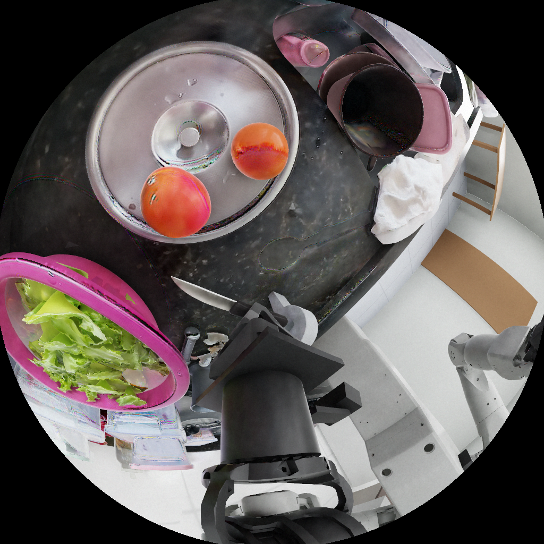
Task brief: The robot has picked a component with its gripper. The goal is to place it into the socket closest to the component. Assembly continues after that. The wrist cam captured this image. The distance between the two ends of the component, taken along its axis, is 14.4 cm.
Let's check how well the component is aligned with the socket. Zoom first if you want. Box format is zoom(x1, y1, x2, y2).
zoom(230, 290, 330, 390)
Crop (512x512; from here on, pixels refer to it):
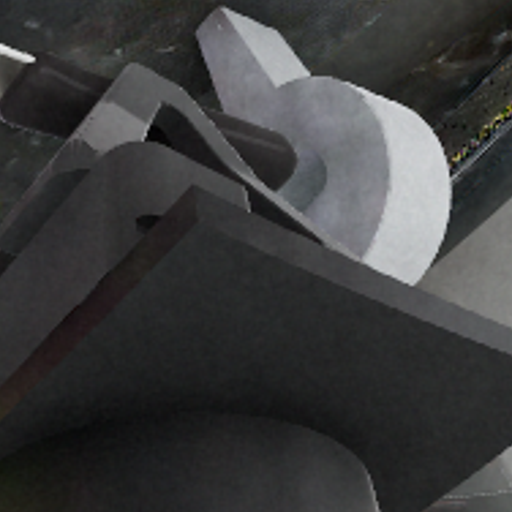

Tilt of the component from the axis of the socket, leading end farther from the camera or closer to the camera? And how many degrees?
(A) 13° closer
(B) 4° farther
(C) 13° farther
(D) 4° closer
D

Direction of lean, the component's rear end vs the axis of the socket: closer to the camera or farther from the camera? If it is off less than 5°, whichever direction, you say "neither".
neither

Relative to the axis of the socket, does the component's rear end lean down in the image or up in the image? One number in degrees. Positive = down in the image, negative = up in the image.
-1
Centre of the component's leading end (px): [284, 174]
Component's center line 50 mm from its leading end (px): [117, 120]
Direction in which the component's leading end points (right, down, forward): [0.74, 0.39, 0.54]
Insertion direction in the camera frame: [0.70, 0.38, 0.60]
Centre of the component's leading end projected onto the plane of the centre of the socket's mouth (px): [298, 178]
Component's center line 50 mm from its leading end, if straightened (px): [125, 125]
